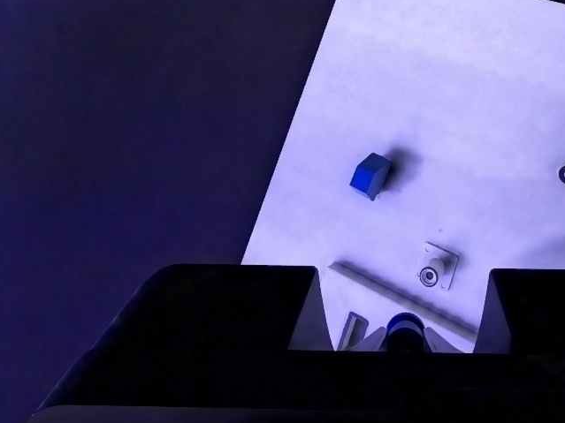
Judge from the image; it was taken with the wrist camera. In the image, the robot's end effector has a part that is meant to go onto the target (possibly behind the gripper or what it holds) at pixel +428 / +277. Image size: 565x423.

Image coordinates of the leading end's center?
(405, 334)

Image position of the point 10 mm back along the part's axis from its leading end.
(405, 345)

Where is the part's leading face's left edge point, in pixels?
(385, 333)

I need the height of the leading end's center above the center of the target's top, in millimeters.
37.0 mm

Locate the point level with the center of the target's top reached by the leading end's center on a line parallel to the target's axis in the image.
(429, 296)

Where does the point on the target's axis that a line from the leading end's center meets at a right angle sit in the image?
(405, 309)

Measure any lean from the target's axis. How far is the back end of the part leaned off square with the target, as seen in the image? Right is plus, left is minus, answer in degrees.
16°

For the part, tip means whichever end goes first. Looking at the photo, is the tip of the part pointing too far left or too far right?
It's pointing too far left.

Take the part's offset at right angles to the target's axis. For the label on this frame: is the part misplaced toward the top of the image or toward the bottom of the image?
Bottom

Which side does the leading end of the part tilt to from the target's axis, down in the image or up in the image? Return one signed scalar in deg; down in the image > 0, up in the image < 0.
4
